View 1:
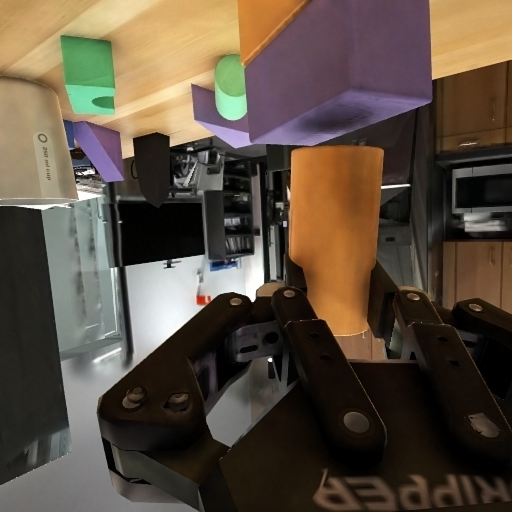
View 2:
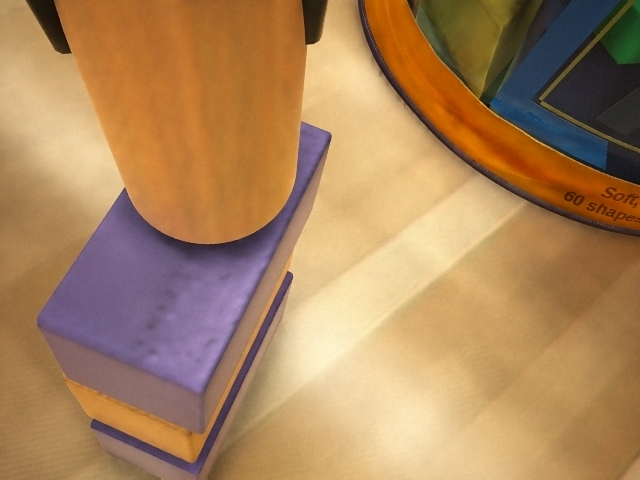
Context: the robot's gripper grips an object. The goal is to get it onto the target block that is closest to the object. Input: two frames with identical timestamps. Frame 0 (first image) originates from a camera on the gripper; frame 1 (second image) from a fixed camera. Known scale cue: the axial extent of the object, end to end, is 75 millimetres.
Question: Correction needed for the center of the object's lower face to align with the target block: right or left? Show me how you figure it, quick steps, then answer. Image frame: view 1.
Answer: Leading end at (336, 150), target block at (326, 126)
Gap along the axis ≈ 11.5 mm
Pushed straight on, it lands at (335, 122)
Its miss has a component of 9.1 px right
Scale that way ≈ 2.4 px/mm
Offset = 9.1 / 2.4 = 3.8 mm
Final answer: Left

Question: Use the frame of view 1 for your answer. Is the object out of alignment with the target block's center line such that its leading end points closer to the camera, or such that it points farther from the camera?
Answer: Closer

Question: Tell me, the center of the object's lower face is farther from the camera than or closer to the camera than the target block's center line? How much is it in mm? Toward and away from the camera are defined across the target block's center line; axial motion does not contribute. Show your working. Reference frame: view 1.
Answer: View 1: leading end at (336, 150), target block at (326, 126)
View 2: leading end at (211, 166), target block at (200, 214)
Let g be the gap along the axis, d the offset away from view 1's camera, and s the offset to the right in view 1
s ≈ 3.8 mm
In view 1 it looks 10.0 mm out along the axis: 0.97 g + 0.23 d = 10.0
In view 2 it looks 10.6 mm out along the axis: 0.52 g - 0.84 d + 0.17 s = 10.6
Solving: g = 11.4 mm, d = -4.8 mm
Final answer: 4.8 mm closer

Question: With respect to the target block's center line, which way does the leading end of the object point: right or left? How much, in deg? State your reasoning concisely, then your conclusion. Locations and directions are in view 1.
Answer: Leading end at (336, 150)
50 mm back along its center line: (330, 265)
If it were straight, that would be at (341, 267)
The difference has a component of 10.4 px left
At about 2.31 px/mm, that's 10.4 / 2.31 = 4.5 mm
Its tail end leans asin(4.5 / 50) = 5° that way, so its leading end points right
Final answer: 5 deg right
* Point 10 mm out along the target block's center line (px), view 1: (327, 150)
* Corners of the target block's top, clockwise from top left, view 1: (248, 144), (351, 91), (434, 102), (312, 146)
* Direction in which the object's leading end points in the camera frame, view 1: [0.01, -0.98, -0.18]
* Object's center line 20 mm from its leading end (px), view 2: (204, 114)
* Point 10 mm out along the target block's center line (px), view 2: (200, 190)
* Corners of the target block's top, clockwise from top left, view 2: (197, 76), (334, 131), (205, 394), (31, 319)
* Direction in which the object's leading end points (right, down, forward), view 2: [-0.08, 0.41, 0.91]
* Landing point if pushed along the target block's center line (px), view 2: (211, 194)
